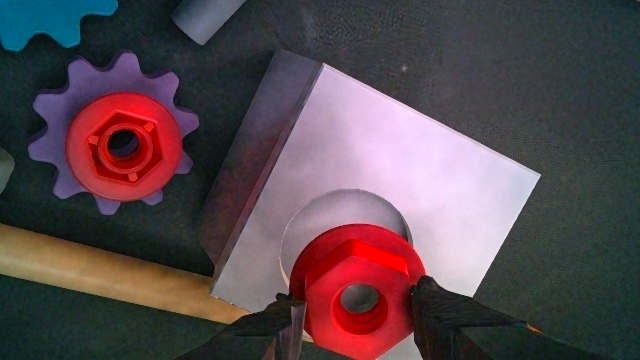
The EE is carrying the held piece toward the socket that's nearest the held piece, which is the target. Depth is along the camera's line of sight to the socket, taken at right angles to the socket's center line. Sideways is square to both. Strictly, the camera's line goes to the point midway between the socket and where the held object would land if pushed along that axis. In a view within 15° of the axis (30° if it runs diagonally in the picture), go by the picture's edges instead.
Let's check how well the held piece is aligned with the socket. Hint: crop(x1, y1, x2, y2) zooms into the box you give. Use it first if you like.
crop(200, 50, 510, 360)
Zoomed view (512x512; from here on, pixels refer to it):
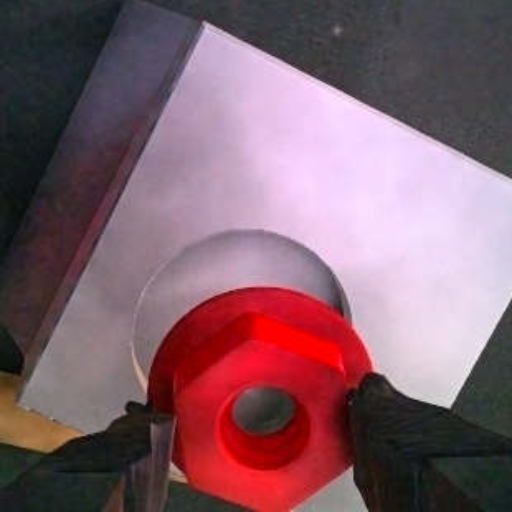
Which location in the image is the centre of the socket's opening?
[242, 338]
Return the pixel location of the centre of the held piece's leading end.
[261, 393]
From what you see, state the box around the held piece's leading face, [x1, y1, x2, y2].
[147, 284, 375, 498]
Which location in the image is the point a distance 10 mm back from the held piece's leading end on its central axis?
[264, 420]
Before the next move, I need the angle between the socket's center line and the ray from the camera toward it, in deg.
19
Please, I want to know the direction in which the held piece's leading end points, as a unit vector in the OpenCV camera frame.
[0.02, -0.22, 0.98]
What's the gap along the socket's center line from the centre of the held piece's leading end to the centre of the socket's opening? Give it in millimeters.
26 mm
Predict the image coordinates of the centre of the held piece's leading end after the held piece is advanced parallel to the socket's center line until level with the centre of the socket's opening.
[240, 340]
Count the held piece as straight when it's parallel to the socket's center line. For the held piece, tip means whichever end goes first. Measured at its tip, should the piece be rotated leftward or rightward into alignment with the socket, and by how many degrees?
Leftward, 6°
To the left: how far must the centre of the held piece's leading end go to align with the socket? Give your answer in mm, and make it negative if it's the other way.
-1
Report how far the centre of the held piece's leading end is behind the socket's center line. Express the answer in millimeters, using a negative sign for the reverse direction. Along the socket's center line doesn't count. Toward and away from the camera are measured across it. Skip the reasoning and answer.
0
